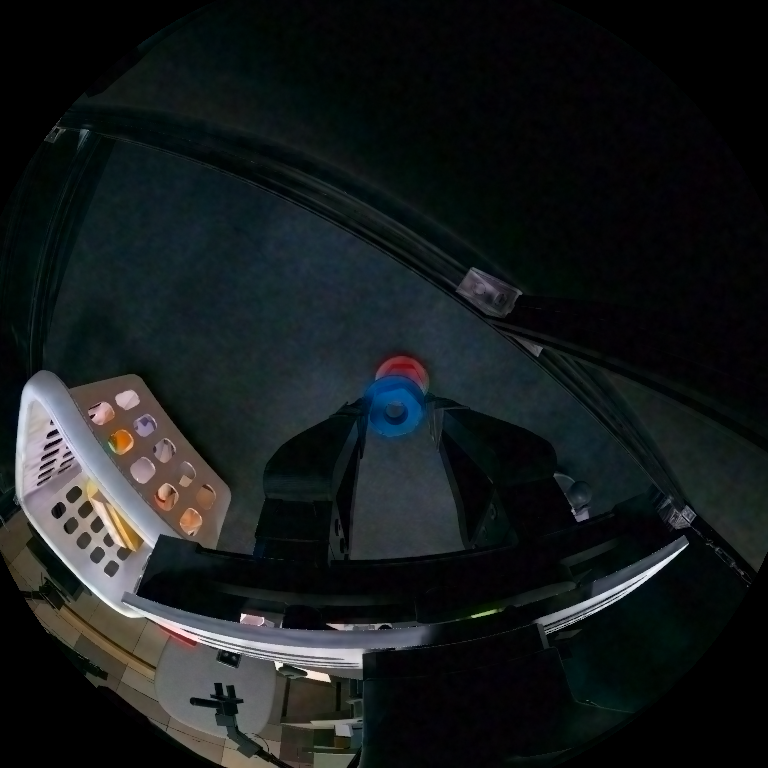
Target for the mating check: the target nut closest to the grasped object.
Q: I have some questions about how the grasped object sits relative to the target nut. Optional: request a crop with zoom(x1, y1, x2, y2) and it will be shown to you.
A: zoom(310, 320, 440, 450)
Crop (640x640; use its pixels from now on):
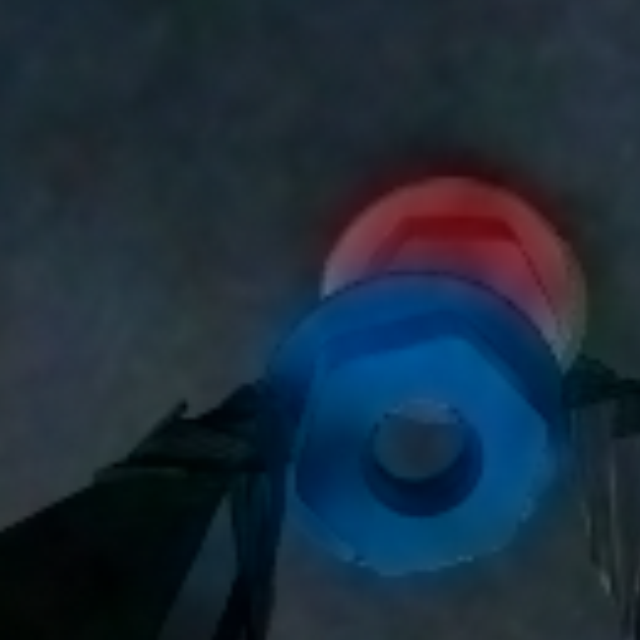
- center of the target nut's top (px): [458, 329]
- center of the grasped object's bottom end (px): [411, 421]
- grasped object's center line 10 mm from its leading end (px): [420, 451]
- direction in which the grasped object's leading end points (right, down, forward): [-0.06, -0.24, 0.97]
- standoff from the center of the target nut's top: 25.8 mm
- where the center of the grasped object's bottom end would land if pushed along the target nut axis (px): [394, 344]
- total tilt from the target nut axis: 4.2°
